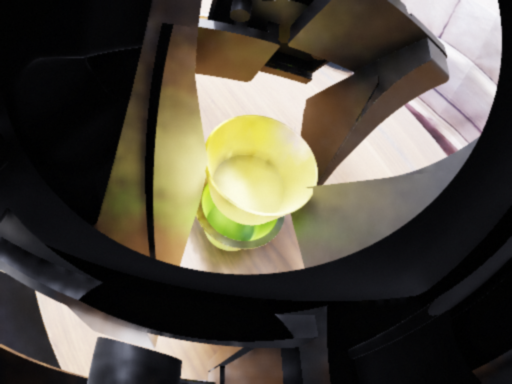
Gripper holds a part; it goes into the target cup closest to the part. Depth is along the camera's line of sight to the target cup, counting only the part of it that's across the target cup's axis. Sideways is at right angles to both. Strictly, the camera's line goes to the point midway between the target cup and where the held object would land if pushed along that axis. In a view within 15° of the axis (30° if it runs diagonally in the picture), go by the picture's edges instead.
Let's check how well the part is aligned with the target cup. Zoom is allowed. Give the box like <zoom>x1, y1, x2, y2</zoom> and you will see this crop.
<zoom>160, 130, 320, 290</zoom>
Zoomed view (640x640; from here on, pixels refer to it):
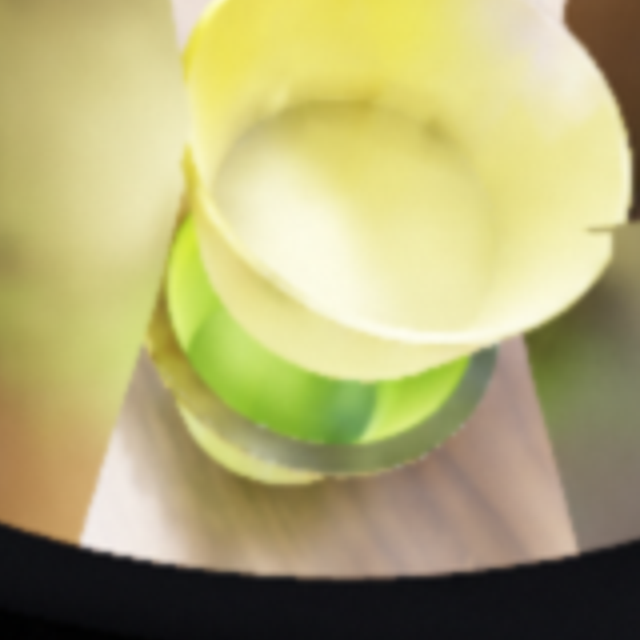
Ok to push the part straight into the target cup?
No. Swing the part's tail end 7° farther from the camera, pivoting on its bottom. Then guide it straight in.
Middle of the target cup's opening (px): (327, 291)
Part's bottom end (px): (356, 227)
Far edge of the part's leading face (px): (415, 114)
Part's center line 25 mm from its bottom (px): (409, 128)
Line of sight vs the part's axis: 30°
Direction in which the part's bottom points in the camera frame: [-0.26, 0.42, 0.87]
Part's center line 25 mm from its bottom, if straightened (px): (417, 109)
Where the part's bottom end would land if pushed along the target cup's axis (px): (325, 288)
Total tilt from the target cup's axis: 7°
